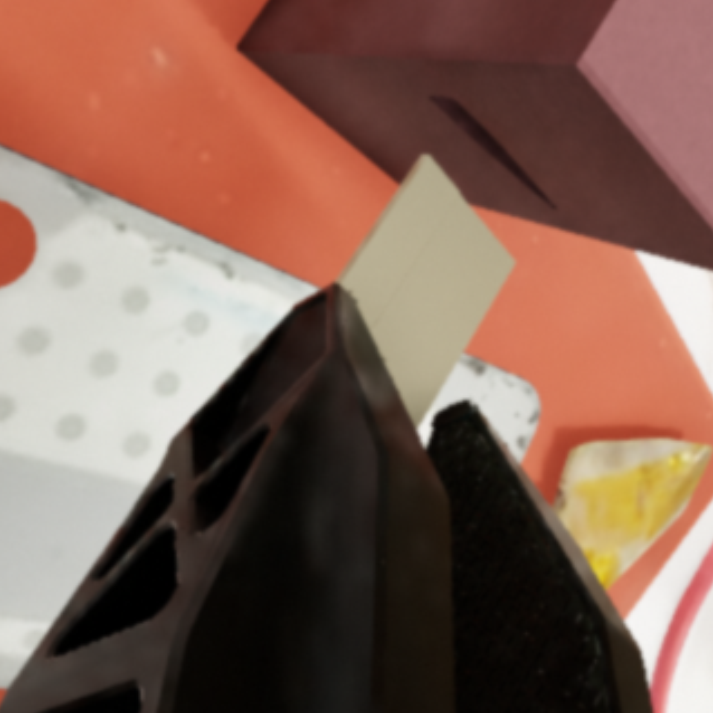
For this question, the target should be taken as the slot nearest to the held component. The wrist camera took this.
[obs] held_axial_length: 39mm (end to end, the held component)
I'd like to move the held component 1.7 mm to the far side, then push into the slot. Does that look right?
Not yet. Tilt the held component's tail end 13° to the far side, pivoting on its leading end. Then make that move, and slide it straight in.
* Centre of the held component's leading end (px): (473, 210)
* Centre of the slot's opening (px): (501, 156)
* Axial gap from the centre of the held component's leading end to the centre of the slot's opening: 7.8 mm
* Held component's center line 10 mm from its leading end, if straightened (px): (428, 283)
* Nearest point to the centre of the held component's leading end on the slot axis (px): (468, 211)
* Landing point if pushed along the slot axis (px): (507, 155)
